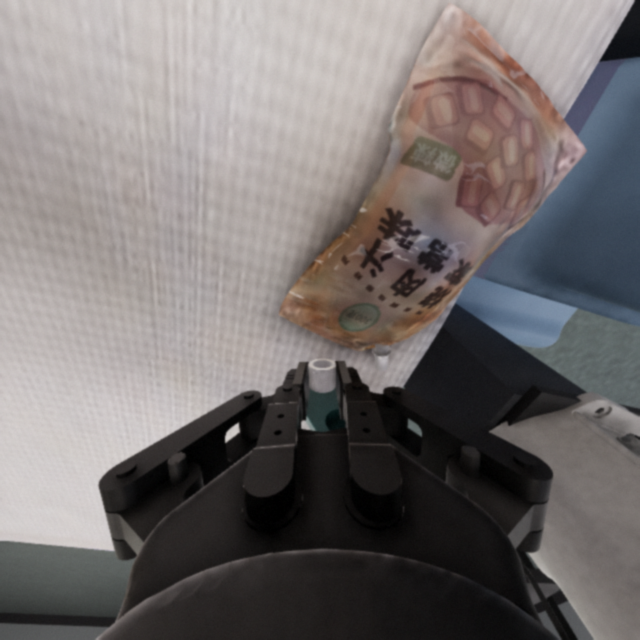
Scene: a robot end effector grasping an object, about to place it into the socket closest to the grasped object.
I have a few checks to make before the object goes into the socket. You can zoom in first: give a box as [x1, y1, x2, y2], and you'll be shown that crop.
[290, 350, 400, 460]
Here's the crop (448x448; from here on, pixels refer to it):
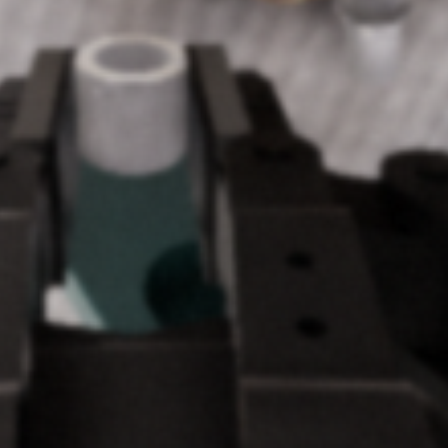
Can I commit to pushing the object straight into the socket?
No. Swing the object's rear end 8° to the left and 14° toward the viewer, pivoting on its leading end. Shift the object 7.9 mm to the right and 4.8 mm toward the viewer. Then guide it straight in.
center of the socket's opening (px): (197, 285)
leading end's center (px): (132, 147)
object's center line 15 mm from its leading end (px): (132, 65)
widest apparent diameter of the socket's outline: 109 px
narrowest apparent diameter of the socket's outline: 94 px
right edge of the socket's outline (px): (251, 277)
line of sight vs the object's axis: 61°
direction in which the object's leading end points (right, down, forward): [0.00, 0.98, 0.21]
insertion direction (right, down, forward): [0.13, 0.88, 0.45]
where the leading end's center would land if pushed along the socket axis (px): (152, 270)
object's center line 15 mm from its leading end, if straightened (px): (121, 78)
